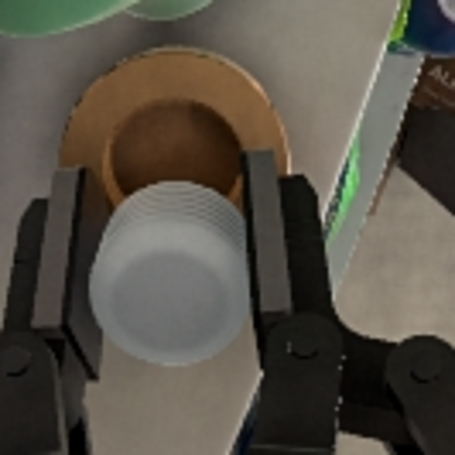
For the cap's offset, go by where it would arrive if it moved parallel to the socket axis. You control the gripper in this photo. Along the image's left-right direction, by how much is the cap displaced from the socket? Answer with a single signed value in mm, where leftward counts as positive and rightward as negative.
-1.5 mm
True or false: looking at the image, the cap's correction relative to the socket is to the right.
False
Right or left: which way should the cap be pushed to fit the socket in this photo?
It should be pushed to the left.
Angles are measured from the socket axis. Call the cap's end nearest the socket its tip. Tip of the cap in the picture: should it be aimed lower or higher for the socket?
lower
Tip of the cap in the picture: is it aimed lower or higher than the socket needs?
higher
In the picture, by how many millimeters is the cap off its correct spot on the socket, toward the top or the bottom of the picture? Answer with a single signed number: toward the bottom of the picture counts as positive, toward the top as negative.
+13.7 mm
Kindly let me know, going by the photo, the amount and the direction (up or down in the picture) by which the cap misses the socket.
Down, 13.7 mm
